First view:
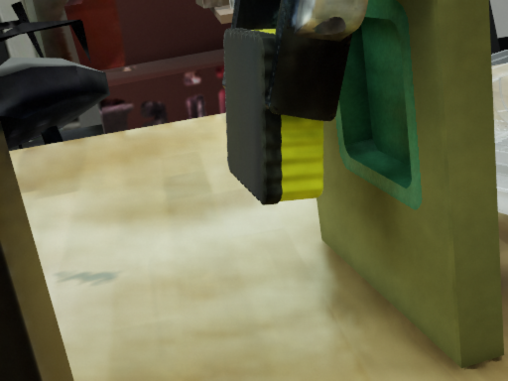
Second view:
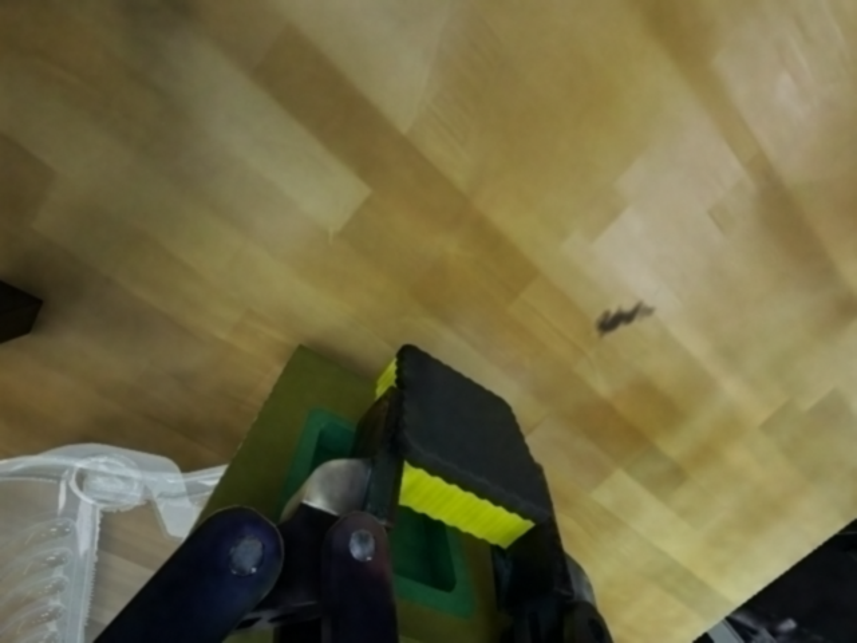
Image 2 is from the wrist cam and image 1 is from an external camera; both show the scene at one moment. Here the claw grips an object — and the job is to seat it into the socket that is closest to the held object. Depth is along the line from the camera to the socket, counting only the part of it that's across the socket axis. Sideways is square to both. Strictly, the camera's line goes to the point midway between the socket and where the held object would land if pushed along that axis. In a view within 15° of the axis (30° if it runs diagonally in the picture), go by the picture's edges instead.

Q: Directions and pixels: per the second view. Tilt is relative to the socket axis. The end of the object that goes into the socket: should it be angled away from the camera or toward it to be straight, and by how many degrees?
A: Toward the camera, 6°
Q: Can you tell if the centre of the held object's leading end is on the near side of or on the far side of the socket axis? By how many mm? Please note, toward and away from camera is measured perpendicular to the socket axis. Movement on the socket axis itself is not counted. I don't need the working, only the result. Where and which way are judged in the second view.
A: 4.2 mm to the far side
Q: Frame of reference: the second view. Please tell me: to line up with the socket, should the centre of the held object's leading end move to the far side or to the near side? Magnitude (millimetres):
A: 4.2 mm to the near side
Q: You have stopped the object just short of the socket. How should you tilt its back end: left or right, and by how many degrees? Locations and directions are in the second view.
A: Left, 5°
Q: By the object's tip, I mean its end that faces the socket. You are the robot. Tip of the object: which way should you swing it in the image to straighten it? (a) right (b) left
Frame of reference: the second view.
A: a
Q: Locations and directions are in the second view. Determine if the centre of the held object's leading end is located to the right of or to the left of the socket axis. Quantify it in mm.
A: 6.2 mm right
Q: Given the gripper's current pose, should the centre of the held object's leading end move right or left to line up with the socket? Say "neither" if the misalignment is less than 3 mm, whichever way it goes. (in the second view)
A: Left
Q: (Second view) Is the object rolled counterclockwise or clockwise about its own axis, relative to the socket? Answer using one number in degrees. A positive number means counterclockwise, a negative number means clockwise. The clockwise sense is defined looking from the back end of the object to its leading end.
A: 1
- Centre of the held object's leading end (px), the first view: x=298, y=108
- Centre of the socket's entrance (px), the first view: x=368, y=96
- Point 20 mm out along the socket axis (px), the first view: x=311, y=108
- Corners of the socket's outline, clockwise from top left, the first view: x=329, y=13, x=398, y=20, x=412, y=192, x=345, y=154
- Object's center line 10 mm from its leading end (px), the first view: x=269, y=110
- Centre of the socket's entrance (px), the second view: x=381, y=494
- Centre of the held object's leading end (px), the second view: x=436, y=454
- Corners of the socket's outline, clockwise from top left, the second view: x=323, y=417, x=433, y=470, x=459, y=597, x=291, y=536
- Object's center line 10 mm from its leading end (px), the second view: x=454, y=435
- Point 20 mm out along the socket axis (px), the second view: x=414, y=451
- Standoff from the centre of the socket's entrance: 22.0 mm
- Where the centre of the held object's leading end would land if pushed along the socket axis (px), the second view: x=400, y=501
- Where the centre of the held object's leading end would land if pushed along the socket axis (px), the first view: x=359, y=95
